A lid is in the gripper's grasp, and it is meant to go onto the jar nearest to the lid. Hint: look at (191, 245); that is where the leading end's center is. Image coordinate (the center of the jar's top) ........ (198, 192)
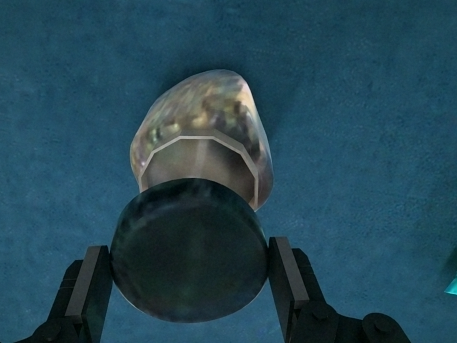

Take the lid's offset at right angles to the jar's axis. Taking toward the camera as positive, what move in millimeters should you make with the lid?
9 mm
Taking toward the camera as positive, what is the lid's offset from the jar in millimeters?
-9 mm
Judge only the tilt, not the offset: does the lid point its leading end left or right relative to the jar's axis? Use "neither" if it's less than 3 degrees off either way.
Left
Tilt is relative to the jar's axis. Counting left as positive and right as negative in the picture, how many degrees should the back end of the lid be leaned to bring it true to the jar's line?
8°
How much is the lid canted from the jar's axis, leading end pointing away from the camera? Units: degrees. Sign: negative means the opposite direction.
-2
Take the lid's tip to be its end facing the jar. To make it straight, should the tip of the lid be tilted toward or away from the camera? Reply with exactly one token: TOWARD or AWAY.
AWAY
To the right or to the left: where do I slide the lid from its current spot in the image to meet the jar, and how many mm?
To the left, 2 mm
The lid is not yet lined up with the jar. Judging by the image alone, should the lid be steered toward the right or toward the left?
Toward the left
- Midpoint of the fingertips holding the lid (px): (190, 257)
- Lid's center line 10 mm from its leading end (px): (192, 260)
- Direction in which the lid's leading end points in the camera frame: [-0.10, -0.48, 0.87]
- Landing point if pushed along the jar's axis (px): (199, 207)
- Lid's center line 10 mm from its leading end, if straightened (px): (188, 259)
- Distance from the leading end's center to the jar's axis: 0.9 cm
